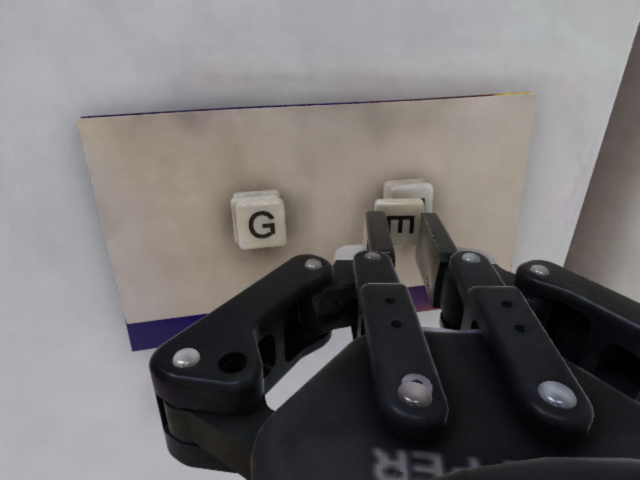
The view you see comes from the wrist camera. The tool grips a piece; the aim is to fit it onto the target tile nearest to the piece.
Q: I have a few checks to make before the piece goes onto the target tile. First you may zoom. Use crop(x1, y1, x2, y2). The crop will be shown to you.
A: crop(300, 110, 470, 280)
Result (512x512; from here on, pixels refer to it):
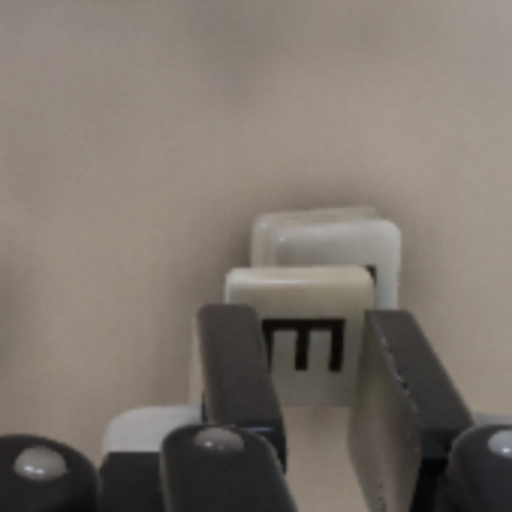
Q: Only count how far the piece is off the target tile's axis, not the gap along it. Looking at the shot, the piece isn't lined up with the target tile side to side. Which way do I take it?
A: Right
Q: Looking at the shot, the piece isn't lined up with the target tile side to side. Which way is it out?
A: Left
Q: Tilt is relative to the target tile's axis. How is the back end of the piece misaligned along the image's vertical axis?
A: Tilted down
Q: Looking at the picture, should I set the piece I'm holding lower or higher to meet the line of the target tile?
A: higher
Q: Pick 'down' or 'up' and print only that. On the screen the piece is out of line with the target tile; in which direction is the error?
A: down
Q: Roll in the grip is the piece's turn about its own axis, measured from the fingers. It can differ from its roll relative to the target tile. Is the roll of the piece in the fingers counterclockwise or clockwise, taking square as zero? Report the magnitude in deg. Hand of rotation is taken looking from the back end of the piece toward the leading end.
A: counterclockwise, 1.9°
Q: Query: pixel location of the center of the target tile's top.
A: [338, 295]
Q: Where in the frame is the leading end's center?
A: [293, 331]
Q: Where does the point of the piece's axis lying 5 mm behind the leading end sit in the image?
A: [298, 346]
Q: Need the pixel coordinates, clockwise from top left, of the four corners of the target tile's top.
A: [276, 235], [404, 224], [397, 350], [273, 364]
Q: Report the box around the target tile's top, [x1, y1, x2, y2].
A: [273, 224, 404, 364]
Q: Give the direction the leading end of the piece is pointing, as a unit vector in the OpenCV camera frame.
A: [0.04, -0.44, 0.90]
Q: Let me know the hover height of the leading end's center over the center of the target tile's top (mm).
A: 9.9 mm
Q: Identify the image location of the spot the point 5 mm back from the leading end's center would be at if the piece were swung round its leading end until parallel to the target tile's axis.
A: [307, 343]
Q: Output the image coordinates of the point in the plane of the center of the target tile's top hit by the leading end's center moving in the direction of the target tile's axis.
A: [269, 310]
